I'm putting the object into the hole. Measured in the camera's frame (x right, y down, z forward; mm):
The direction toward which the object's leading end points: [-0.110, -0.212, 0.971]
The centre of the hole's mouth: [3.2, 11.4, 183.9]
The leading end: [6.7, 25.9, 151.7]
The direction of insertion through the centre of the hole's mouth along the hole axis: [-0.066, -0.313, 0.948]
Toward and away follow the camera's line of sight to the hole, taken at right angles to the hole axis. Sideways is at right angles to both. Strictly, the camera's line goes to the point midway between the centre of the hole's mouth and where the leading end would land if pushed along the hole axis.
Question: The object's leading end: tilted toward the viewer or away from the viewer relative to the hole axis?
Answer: Away
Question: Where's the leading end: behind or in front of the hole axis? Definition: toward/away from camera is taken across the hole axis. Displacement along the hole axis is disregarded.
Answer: Behind
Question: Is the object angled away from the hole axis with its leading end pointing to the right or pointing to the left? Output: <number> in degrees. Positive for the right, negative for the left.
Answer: -4
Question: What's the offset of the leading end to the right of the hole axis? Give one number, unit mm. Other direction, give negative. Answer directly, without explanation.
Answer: +0.3
